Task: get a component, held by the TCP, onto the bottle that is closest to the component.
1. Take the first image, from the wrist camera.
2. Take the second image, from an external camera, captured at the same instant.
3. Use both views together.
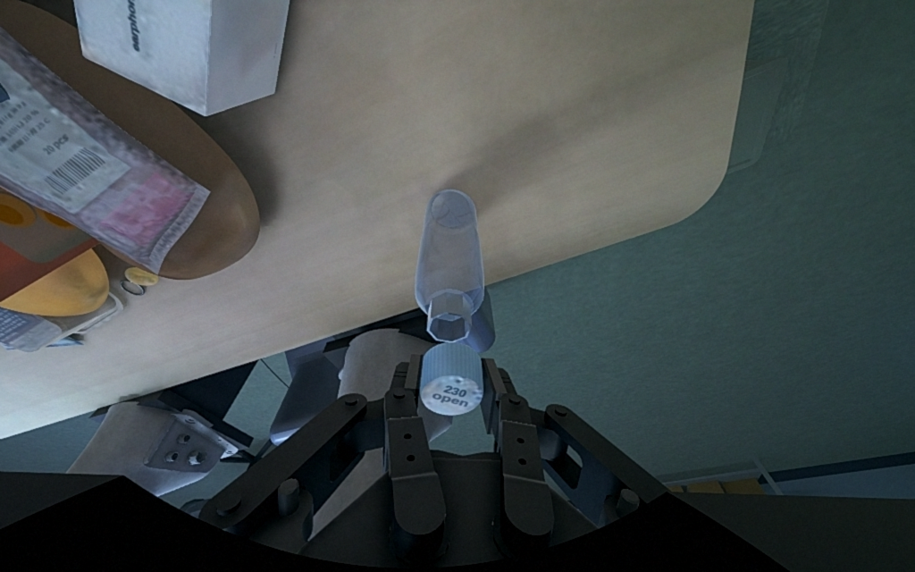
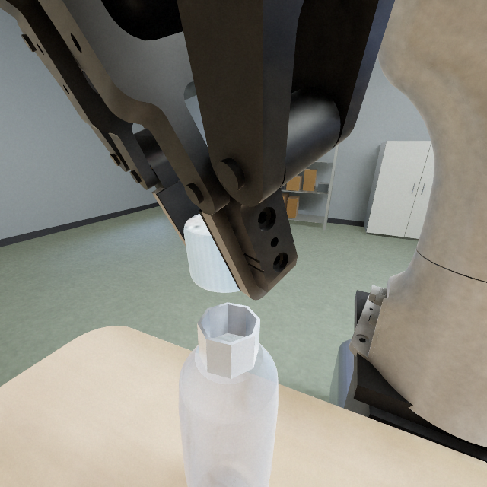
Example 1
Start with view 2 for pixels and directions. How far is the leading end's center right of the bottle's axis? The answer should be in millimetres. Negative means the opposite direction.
0.7

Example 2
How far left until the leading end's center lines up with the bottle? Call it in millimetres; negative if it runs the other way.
0.7

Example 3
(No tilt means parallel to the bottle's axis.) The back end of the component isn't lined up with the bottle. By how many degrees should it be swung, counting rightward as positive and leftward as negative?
+6°

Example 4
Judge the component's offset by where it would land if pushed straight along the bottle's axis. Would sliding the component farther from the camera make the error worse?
Yes

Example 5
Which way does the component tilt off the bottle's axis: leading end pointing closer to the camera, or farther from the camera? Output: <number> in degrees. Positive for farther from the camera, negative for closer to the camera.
4

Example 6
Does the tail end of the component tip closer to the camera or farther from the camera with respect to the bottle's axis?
closer
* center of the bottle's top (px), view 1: (449, 328)
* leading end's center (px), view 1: (451, 363)
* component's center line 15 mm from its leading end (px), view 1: (451, 384)
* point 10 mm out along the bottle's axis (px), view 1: (449, 340)
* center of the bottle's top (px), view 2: (229, 321)
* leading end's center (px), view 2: (231, 268)
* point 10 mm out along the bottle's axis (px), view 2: (229, 302)
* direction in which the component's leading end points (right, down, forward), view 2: [0.07, 0.90, 0.43]
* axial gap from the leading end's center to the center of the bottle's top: 25.1 mm
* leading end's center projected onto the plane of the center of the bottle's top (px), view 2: (230, 317)
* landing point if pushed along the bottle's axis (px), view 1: (451, 330)

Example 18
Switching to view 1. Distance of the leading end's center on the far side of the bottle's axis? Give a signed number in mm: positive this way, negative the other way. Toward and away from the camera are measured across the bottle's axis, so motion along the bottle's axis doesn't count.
2.3

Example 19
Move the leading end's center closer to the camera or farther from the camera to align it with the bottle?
closer

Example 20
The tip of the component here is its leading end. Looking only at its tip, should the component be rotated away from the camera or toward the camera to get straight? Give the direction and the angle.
Toward the camera, 7°

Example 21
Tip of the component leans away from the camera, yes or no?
Yes
